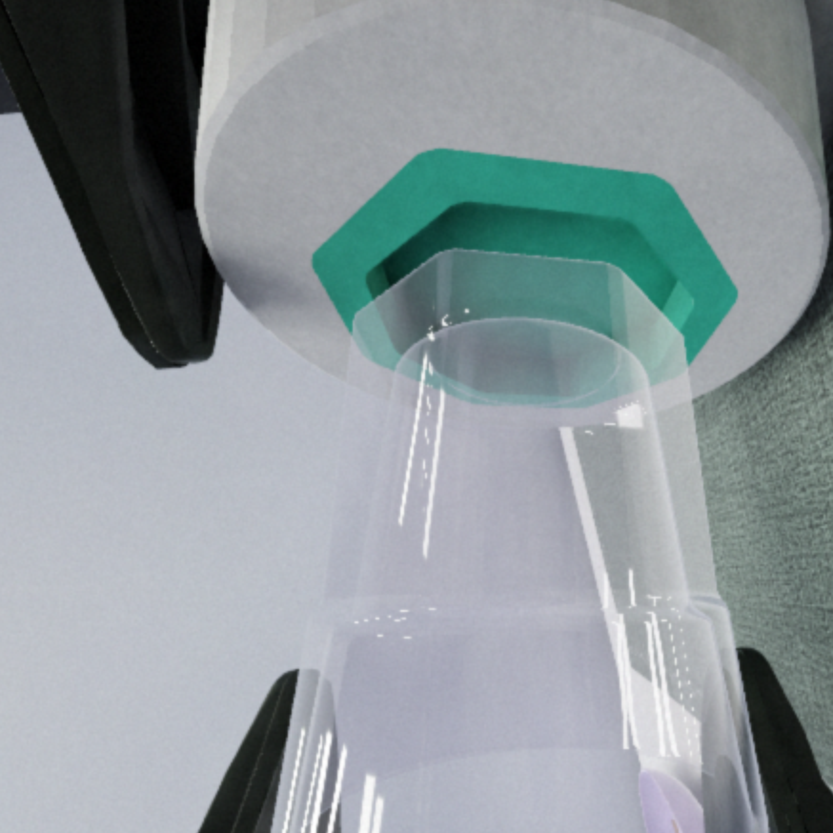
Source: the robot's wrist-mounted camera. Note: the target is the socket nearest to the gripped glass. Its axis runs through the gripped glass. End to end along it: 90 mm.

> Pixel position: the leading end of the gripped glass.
[525, 361]
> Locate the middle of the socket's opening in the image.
[535, 330]
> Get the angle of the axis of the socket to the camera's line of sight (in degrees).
57.9
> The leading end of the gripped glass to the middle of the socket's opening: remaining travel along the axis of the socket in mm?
12.3 mm
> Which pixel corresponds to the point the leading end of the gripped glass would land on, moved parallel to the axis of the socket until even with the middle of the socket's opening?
[525, 308]
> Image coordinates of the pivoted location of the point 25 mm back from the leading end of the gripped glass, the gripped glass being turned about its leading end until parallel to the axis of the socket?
[527, 474]
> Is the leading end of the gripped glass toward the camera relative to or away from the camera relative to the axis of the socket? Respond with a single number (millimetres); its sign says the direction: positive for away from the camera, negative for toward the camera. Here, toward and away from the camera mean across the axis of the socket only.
-8.0
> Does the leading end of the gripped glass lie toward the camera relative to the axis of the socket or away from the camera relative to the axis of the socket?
Toward
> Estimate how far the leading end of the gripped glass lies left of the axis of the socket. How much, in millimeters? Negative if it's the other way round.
2.3
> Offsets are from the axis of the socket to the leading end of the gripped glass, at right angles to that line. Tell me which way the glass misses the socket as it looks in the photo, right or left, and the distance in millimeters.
Left, 2.3 millimeters
